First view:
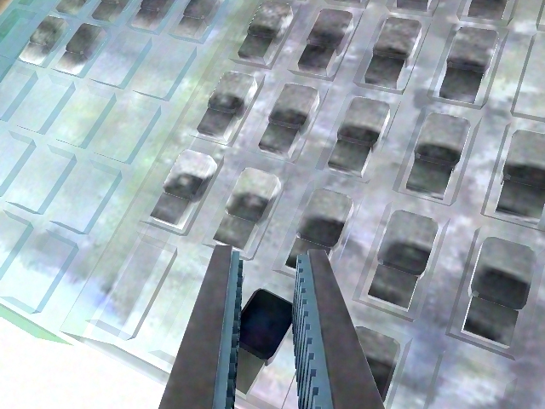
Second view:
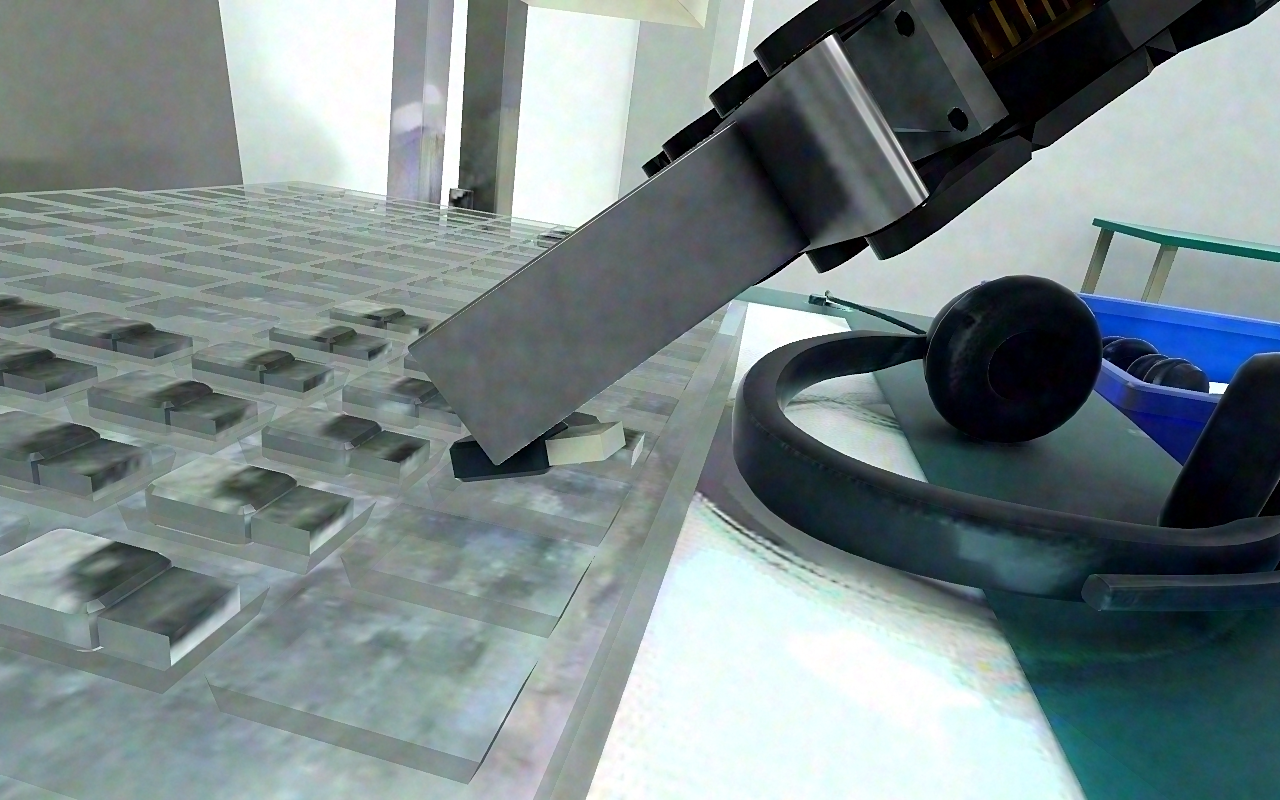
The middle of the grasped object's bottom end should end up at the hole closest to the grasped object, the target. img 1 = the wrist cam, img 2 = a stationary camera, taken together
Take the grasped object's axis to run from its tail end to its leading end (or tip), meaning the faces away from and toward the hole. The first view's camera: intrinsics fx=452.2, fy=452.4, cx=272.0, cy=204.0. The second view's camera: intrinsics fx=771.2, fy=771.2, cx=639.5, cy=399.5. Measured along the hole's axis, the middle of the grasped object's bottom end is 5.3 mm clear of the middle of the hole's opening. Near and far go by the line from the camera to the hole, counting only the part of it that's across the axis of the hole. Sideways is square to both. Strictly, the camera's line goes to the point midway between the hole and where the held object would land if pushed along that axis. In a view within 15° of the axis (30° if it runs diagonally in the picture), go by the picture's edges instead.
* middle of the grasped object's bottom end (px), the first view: (254, 345)
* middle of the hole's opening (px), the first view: (271, 345)
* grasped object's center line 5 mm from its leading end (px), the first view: (254, 338)
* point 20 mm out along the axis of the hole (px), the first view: (254, 334)
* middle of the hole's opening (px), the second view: (533, 483)
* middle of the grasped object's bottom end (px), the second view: (541, 467)
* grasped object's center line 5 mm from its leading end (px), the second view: (536, 440)
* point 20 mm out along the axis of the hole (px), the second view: (544, 382)
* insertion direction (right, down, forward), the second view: [-0.14, 0.93, 0.33]
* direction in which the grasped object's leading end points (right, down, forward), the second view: [0.16, 0.98, 0.12]
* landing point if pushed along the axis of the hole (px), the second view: (538, 493)
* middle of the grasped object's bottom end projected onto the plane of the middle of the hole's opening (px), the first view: (258, 347)

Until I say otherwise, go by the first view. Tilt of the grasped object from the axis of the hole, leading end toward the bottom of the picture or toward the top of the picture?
down

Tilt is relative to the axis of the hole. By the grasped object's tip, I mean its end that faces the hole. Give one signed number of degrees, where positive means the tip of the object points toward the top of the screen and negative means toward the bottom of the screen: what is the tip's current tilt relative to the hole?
-20

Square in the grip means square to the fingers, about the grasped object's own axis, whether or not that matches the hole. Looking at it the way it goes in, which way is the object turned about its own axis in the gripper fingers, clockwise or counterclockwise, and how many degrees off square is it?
29° clockwise

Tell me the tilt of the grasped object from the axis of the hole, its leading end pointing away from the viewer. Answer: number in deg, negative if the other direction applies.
8

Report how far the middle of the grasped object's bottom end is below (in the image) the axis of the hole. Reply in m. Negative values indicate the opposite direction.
0.0024

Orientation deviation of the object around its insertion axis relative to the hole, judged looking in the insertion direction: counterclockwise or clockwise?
clockwise

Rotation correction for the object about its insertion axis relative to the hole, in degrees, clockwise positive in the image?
-4

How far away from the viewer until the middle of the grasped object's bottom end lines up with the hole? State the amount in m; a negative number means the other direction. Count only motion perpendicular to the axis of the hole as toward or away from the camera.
-0.0033

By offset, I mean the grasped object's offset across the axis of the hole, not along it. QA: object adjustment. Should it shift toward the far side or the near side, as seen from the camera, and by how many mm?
Near side, 3.3 mm
